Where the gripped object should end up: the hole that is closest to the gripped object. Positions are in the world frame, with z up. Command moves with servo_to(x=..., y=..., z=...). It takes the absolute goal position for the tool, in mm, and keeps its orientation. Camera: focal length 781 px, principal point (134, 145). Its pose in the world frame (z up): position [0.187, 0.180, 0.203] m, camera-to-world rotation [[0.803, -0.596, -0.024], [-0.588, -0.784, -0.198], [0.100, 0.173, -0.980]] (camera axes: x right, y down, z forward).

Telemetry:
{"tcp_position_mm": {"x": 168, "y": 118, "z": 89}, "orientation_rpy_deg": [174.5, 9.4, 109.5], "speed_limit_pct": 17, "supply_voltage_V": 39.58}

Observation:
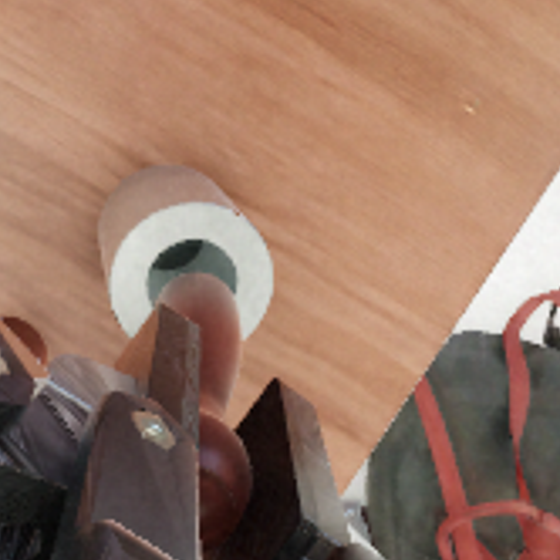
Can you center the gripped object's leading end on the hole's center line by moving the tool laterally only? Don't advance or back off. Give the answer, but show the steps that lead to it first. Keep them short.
Now at {"x": 168, "y": 118, "z": 89}
Move by {"x": 3, "y": 4, "z": 0}
x: 168 + 3 = 171
y: 118 + 4 = 122
z: 89 + 0 = 89
So: servo_to(x=171, y=122, z=89)

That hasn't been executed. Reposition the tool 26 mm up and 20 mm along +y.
servo_to(x=168, y=138, z=115)
